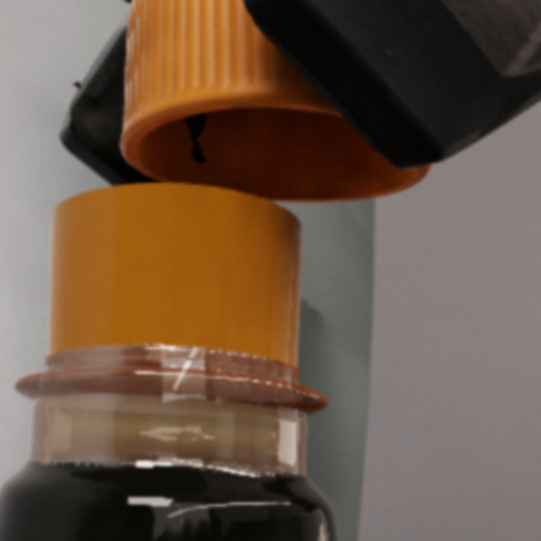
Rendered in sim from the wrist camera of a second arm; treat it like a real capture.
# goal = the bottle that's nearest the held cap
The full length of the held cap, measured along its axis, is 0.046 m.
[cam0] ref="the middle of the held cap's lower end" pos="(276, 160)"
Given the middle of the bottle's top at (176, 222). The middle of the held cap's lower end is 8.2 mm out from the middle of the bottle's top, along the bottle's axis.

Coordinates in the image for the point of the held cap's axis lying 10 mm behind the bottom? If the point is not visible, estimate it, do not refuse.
(275, 81)
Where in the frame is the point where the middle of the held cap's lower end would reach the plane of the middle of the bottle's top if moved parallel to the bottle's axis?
(275, 228)
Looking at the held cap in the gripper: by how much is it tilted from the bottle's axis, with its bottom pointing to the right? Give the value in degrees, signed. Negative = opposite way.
+1
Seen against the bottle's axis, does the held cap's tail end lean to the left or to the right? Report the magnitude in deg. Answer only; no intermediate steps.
left, 1°
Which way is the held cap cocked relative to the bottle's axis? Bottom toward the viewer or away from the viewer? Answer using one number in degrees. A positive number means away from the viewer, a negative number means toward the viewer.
+1
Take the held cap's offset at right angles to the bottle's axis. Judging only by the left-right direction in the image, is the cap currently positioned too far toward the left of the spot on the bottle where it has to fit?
No
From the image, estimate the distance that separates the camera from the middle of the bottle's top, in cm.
8.8 cm
